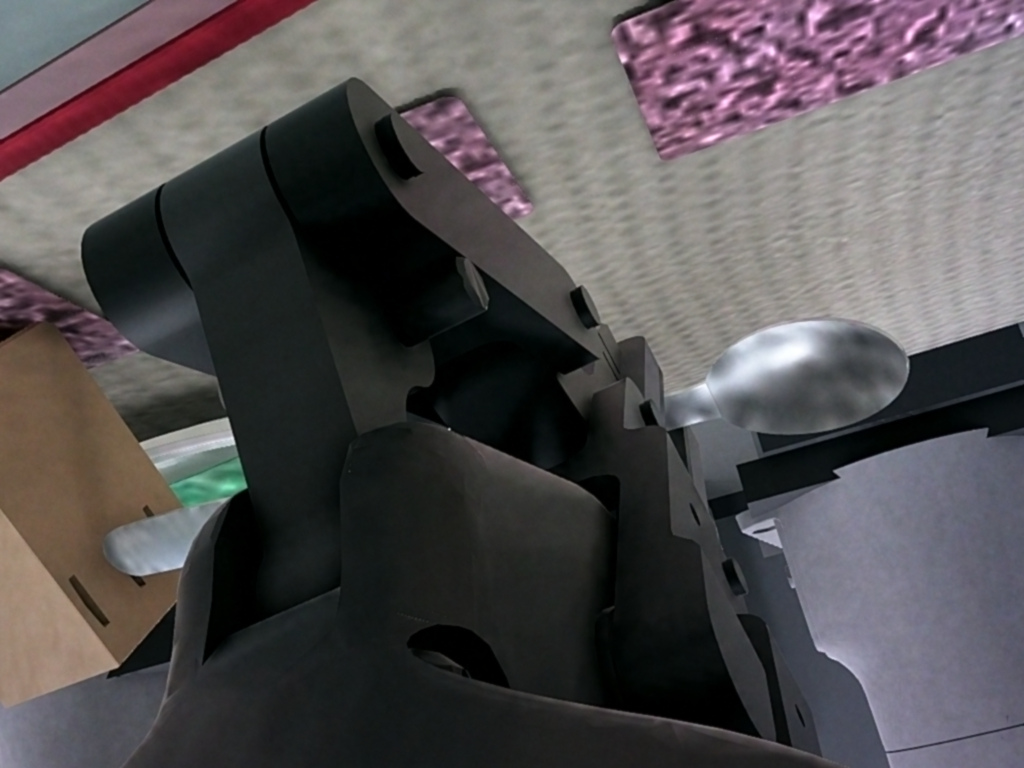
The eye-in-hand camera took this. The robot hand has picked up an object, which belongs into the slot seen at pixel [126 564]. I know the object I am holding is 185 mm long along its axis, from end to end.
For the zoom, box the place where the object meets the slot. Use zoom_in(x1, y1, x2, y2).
zoom_in(0, 460, 260, 720)
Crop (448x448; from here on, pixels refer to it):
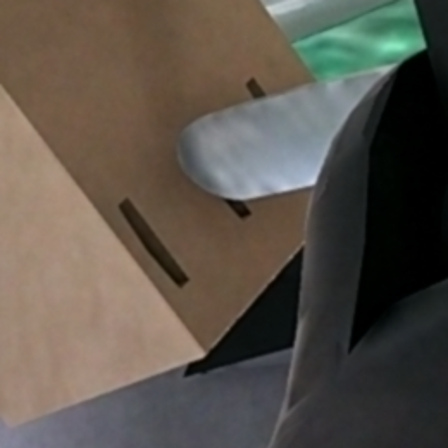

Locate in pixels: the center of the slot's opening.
(217, 179)

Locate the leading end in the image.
(187, 168)

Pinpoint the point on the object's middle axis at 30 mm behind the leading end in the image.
(329, 131)

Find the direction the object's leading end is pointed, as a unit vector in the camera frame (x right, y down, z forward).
[-0.79, 0.24, 0.56]

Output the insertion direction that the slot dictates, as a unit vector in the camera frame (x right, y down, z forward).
[-0.83, 0.36, 0.43]

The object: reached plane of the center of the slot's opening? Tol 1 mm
No

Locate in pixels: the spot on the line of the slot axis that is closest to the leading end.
(245, 167)

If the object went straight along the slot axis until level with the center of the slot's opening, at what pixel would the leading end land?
(158, 180)

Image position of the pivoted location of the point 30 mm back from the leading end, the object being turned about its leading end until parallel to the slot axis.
(347, 99)

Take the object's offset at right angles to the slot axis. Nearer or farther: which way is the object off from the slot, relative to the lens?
Nearer

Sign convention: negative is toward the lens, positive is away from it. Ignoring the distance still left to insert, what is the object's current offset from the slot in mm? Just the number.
-9.5

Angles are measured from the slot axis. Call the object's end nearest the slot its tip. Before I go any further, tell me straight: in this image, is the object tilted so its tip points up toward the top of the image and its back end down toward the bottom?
Yes

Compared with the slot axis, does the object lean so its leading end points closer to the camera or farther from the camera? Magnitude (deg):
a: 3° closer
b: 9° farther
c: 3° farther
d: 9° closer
b

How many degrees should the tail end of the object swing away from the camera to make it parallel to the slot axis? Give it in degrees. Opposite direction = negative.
9

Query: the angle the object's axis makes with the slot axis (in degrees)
10°
